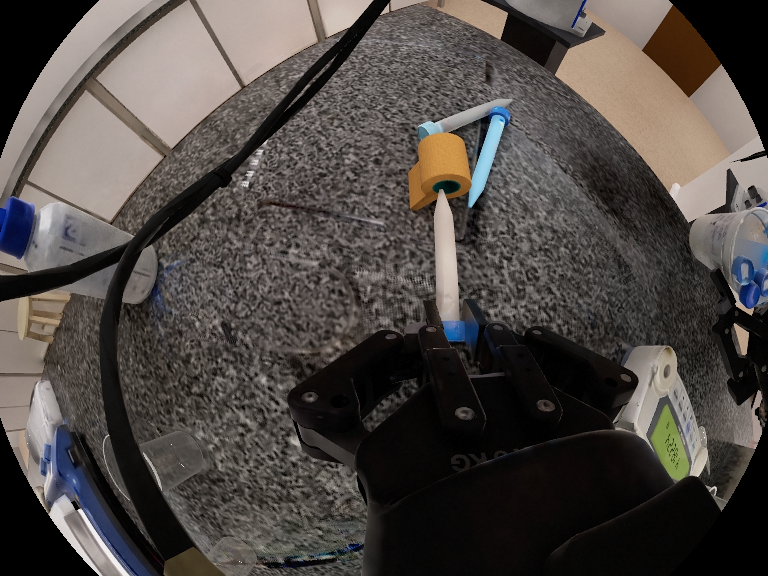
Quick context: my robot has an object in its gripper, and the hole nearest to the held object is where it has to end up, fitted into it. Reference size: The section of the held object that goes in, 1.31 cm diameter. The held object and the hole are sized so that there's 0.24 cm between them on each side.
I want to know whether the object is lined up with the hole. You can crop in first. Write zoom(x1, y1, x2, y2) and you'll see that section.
zoom(400, 160, 500, 260)
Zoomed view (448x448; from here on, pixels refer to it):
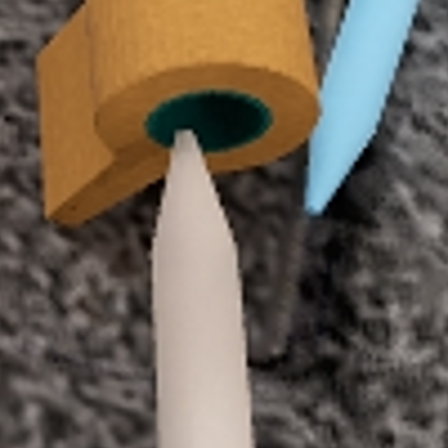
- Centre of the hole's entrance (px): [208, 123]
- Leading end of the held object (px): [184, 135]
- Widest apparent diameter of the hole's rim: 111 px
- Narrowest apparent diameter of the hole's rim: 54 px
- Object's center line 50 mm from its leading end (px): [204, 422]
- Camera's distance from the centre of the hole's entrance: 20.7 cm
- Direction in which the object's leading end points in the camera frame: [0.02, -0.97, 0.25]
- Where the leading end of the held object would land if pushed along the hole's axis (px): [183, 126]

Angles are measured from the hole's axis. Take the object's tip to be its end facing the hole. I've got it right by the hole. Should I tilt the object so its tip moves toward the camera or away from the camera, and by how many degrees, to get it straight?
Tip toward the camera, 5°

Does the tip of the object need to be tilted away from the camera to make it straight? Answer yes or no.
no
